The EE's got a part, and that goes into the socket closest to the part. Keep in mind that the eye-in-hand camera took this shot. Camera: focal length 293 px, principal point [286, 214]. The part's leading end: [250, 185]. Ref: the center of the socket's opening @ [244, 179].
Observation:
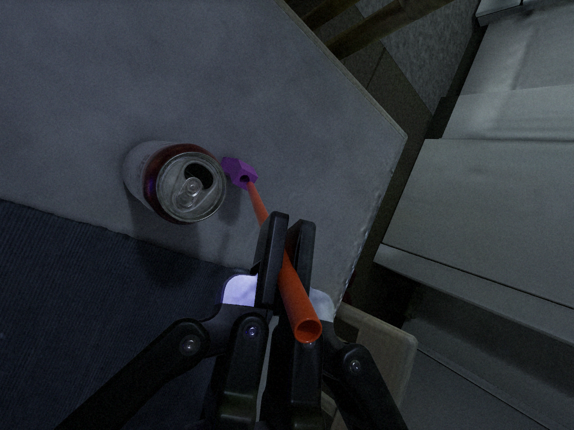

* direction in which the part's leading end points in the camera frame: [-0.19, -0.27, 0.95]
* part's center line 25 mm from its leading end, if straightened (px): [254, 195]
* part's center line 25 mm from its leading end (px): [251, 190]

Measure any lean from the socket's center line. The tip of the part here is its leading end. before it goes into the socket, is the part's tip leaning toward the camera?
no

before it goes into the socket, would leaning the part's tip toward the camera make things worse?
no
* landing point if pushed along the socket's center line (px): [247, 179]
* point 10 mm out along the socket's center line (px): [246, 183]
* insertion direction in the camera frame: [-0.26, -0.46, 0.85]
